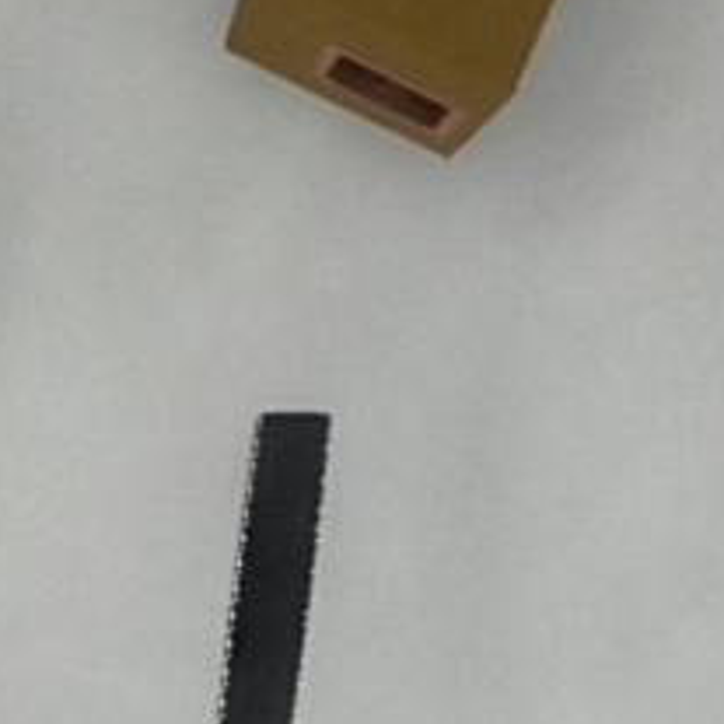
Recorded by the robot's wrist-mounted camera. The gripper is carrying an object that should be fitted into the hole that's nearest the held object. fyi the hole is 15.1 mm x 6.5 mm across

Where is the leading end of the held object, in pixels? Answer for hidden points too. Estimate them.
[293, 414]
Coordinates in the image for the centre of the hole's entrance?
[387, 93]
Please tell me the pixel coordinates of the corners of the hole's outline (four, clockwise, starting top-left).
[339, 53], [453, 110], [433, 131], [324, 78]
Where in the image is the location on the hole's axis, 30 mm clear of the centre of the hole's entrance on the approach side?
[274, 395]
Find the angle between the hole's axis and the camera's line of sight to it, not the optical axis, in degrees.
71 degrees
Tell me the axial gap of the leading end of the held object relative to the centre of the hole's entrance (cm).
3.1 cm
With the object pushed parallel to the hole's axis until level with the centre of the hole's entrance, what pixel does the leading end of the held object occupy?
[414, 102]
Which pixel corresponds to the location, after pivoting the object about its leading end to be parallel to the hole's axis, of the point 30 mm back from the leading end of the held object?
[205, 642]
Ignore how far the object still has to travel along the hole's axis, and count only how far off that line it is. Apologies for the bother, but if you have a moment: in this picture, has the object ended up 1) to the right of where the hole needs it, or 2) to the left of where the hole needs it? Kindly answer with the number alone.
1
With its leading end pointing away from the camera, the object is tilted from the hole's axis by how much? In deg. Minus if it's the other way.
1
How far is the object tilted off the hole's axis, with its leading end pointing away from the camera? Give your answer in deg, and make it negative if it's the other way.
1
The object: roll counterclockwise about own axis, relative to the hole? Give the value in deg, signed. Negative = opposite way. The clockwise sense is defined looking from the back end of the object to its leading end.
0
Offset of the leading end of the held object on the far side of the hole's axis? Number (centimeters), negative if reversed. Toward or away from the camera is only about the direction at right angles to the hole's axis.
0.0
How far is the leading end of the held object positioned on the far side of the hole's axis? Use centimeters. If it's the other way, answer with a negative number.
0.0
